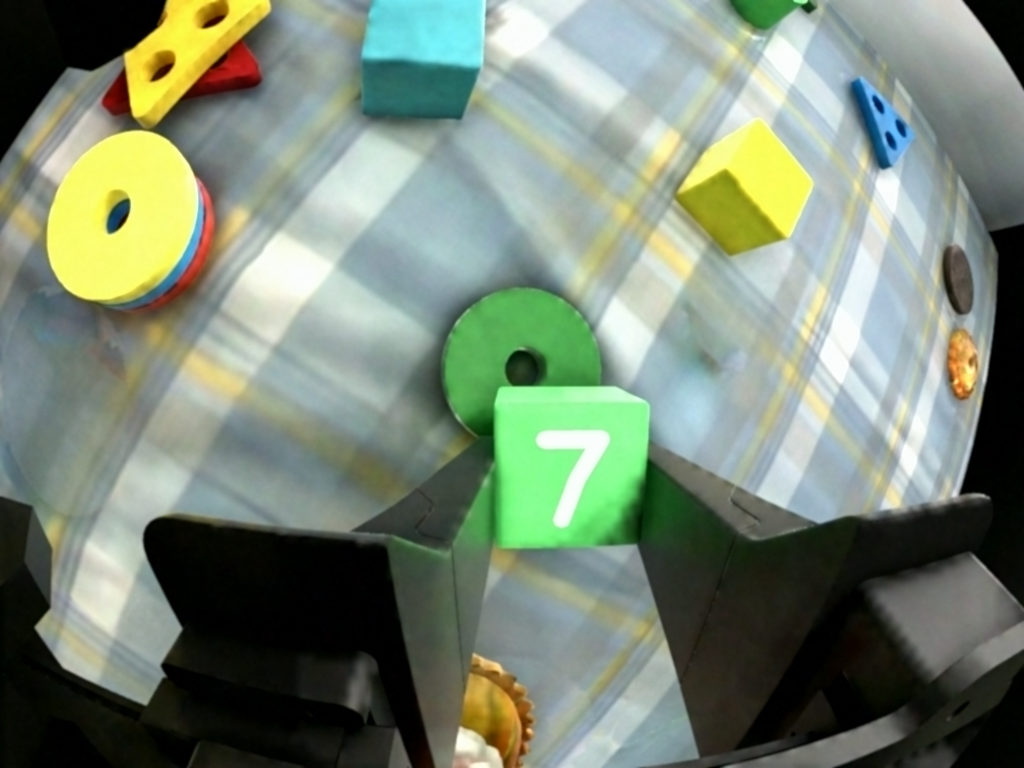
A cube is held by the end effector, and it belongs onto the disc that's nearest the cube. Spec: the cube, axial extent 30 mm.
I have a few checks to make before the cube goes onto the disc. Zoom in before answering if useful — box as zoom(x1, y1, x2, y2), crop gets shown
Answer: zoom(360, 200, 800, 640)
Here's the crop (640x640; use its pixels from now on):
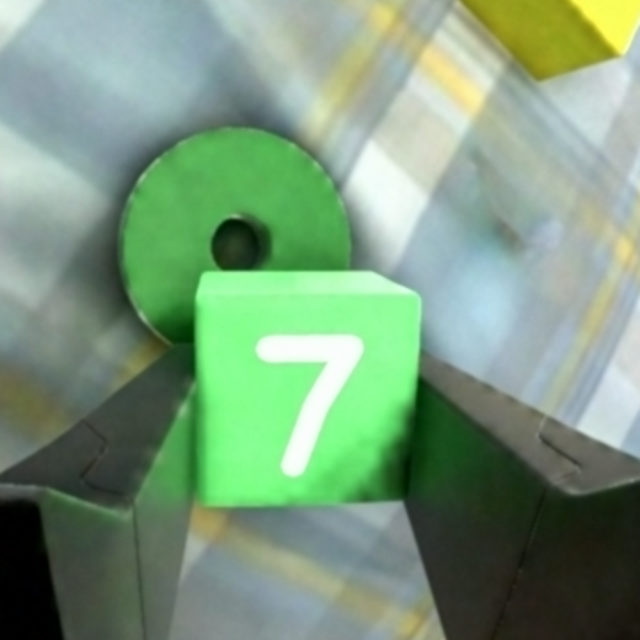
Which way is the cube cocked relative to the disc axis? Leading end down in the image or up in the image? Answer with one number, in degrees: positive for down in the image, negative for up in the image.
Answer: -7
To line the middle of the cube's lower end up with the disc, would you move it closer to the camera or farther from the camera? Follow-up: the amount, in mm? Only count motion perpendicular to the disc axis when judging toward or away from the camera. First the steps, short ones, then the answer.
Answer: Leading end at (287, 356), disc at (242, 246)
Gap along the axis ≈ 9.1 mm
Pushed straight on, it lands at (270, 350)
Its miss has a component of 45.5 px farther from the camera
Scale that way ≈ 5.14 px/mm
Offset = 45.5 / 5.14 = 8.9 mm
Final answer: closer, 8.9 mm
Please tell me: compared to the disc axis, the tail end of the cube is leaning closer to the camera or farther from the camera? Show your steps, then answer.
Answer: Leading end at (287, 356)
30 mm back along its center line: (308, 405)
If it were straight, that would be at (366, 385)
The difference has a component of 48.9 px closer to the camera
At about 6.65 px/mm, that's 48.9 / 6.65 = 7.4 mm
Its tail end leans asin(7.4 / 30) = 14° that way, so its leading end points farther from the camera
Final answer: closer
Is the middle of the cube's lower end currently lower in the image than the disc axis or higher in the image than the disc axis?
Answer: lower
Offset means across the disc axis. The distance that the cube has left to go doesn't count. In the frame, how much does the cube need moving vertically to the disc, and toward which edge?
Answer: 18.0 mm, toward the top edge
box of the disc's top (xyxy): [123, 127, 350, 365]
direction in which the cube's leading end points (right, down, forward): [0.00, -0.09, 1.00]
